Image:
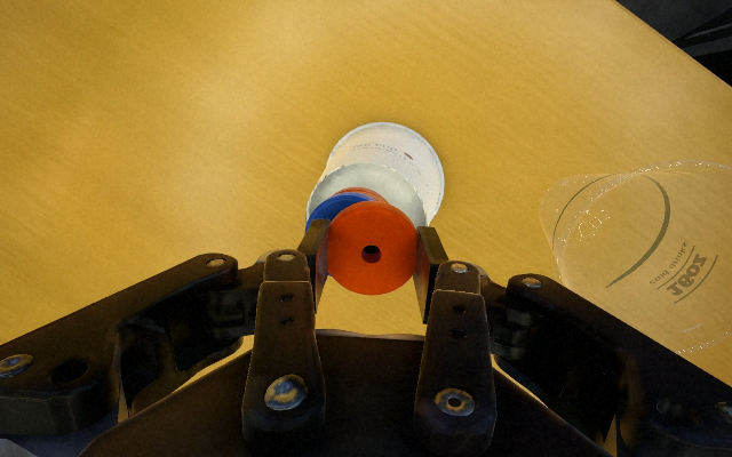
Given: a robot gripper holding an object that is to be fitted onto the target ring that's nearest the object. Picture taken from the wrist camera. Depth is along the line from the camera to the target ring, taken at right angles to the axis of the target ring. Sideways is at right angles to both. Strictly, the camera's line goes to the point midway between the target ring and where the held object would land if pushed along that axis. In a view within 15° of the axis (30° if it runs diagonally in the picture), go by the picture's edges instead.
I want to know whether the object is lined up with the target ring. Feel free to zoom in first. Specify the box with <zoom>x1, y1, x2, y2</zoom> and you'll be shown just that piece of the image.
<zoom>270, 90, 500, 320</zoom>
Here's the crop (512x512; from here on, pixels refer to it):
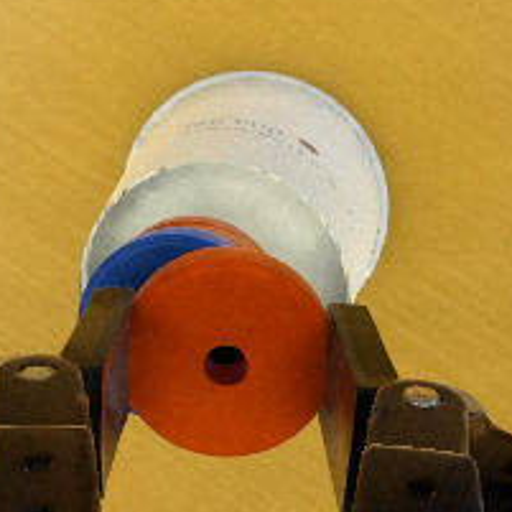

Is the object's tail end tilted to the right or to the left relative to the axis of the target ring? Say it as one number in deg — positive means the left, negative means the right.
-7

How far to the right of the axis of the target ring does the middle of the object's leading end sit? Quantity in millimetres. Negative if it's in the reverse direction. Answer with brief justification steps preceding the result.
Leading end at [226, 343], target ring at [173, 335]
Gap along the axis ≈ 2.2 mm
Pushed straight on, it lands at [228, 339]
Its miss has a component of 51.2 px to the right
Scale that way ≈ 5.43 px/mm
Offset = 51.2 / 5.43 = 9.4 mm
Answer: +9.4

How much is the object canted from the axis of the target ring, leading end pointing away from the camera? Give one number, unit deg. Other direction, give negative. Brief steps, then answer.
Leading end at [226, 343]
10 mm back along its center line: [225, 366]
If it were straight, that would be at [220, 361]
The difference has a component of 2.2 px further from the camera
At about 5.48 px/mm, that's 2.2 / 5.48 = 0.4 mm
Its tail end leans asin(0.4 / 10) = 2° that way, so its leading end points nearer to the camera
Answer: -2
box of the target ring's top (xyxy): [76, 238, 273, 427]
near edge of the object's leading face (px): [268, 252]
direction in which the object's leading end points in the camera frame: [0.03, -0.36, 0.93]
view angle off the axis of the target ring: 21°
